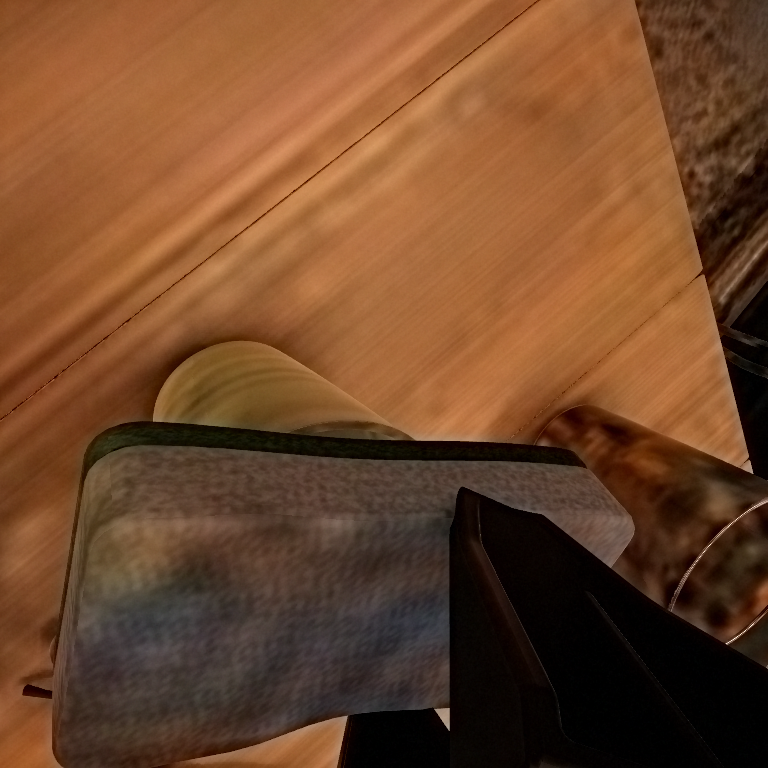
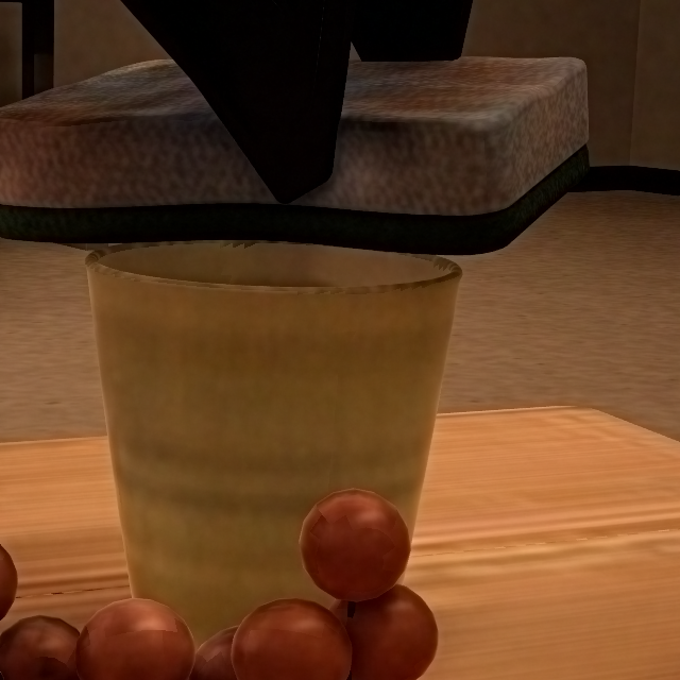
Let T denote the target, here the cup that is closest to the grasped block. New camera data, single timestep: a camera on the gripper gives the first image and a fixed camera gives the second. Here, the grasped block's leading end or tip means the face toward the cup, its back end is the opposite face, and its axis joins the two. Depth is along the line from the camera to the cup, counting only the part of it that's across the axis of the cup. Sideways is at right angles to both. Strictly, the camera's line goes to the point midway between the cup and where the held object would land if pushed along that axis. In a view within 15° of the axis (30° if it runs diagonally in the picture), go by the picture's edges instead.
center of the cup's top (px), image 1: (317, 558)
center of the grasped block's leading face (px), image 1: (338, 550)
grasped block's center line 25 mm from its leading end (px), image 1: (374, 641)
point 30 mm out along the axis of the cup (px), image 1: (368, 644)
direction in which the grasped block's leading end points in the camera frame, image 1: [-0.35, -0.56, 0.75]
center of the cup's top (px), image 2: (274, 259)
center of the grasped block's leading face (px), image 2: (291, 205)
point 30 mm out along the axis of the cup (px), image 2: (278, 111)
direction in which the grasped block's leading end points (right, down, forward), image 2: [0.08, 0.95, 0.31]
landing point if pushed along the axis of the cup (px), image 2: (290, 254)
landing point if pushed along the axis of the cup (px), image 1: (321, 524)

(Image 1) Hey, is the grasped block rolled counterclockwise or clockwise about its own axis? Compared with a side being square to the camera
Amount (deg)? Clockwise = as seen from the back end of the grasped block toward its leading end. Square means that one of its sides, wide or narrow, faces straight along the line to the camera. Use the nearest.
clockwise, 32.0 deg

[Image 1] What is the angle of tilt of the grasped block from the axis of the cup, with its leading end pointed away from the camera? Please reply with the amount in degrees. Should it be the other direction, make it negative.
-6.2

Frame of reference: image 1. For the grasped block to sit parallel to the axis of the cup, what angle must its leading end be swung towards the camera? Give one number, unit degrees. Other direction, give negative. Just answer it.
-6.2

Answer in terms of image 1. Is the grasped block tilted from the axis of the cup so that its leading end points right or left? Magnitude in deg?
right, 8.2 deg

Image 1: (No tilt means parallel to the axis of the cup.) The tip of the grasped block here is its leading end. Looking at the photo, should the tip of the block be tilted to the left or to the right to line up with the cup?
To the left.

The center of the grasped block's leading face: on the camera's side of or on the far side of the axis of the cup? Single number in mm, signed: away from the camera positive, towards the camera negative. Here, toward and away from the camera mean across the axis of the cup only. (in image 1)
-9

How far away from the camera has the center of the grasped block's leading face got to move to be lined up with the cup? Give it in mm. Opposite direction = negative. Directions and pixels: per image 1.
9
